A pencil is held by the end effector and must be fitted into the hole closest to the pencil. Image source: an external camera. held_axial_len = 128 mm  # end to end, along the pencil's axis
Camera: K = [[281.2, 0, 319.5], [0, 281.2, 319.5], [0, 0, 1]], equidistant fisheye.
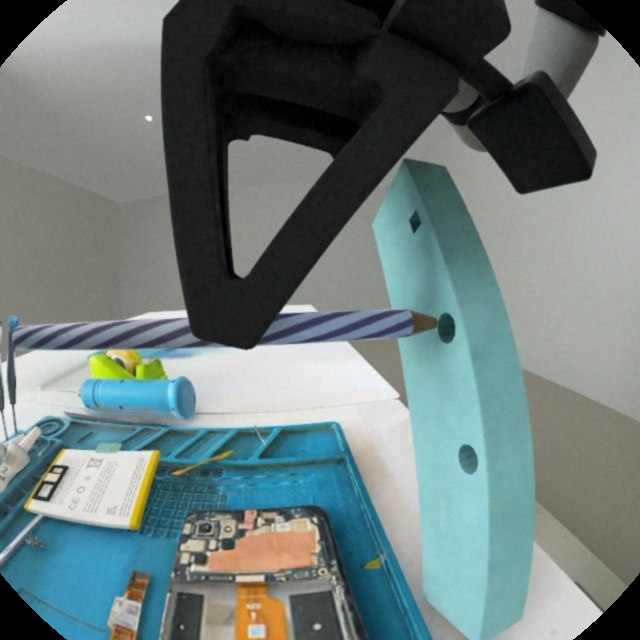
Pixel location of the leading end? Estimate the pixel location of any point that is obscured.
(435, 322)
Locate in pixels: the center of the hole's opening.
(446, 328)
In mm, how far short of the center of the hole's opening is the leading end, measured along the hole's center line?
4.0 mm
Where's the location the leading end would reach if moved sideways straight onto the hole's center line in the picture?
(434, 329)
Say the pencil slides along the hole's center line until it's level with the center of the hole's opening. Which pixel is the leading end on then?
(446, 321)
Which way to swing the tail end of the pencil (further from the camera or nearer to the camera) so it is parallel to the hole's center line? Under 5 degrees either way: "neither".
neither
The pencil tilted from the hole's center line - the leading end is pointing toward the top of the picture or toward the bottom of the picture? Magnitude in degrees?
down, 1 degree
